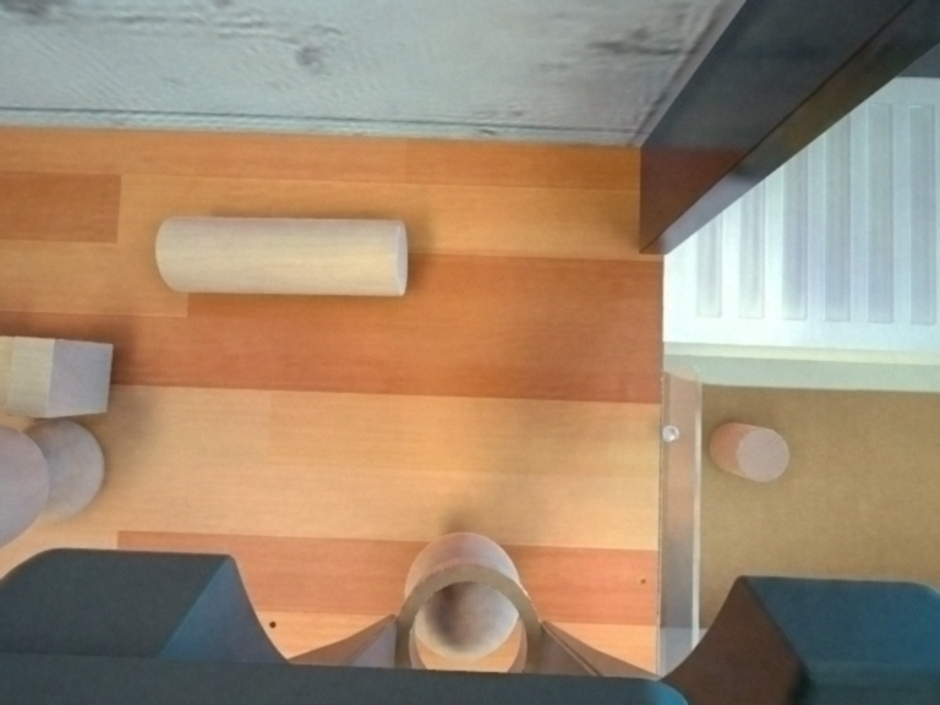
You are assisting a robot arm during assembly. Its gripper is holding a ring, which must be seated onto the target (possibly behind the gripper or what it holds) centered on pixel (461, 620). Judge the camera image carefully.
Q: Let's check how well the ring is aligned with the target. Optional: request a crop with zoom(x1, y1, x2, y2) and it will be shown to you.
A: zoom(330, 495, 540, 705)
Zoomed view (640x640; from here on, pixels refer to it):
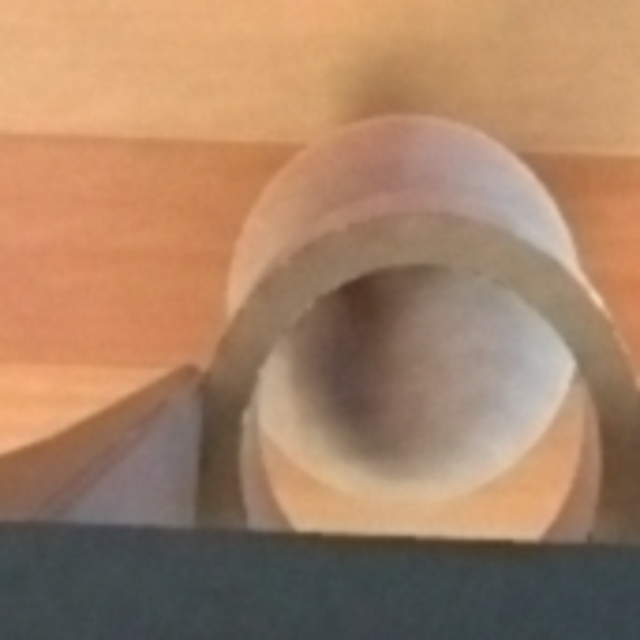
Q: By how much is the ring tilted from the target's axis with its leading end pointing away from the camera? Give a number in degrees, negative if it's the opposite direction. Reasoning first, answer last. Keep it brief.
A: If it were straight, the ring would be seen about 26° from end-on
It's seen about 14° from end-on
Its rear end leans 26 - 14 = 12° toward the camera, so its leading end points away from the camera
Answer: 12
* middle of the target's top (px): [401, 382]
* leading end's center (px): [421, 411]
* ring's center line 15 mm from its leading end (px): [420, 456]
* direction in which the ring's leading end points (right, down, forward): [0.00, 0.26, 0.97]
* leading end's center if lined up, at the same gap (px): [399, 415]
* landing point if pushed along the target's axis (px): [421, 378]
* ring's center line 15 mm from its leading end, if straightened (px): [419, 494]
